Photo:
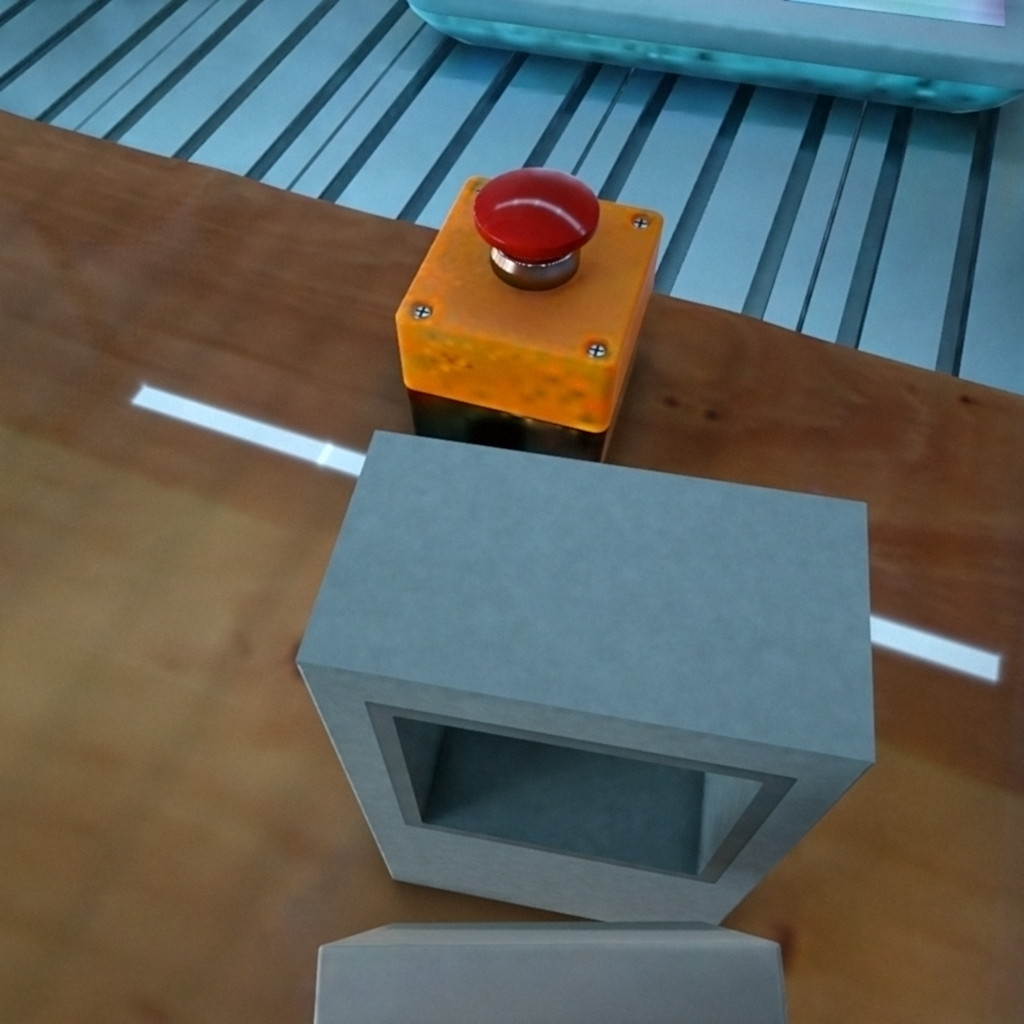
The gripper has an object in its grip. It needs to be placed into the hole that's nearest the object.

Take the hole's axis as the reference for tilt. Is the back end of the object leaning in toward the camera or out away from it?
away
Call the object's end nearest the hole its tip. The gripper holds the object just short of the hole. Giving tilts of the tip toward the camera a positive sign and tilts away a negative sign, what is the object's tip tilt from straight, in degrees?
+13°
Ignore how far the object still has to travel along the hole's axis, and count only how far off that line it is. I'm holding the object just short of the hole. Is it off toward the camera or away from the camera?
It's off toward the camera.
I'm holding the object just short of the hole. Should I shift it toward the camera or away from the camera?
I should shift it away from the camera.
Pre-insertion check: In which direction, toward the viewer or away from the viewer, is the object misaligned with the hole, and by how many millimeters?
Toward the viewer, 18.9 mm
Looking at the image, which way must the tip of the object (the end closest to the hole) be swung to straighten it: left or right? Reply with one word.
right
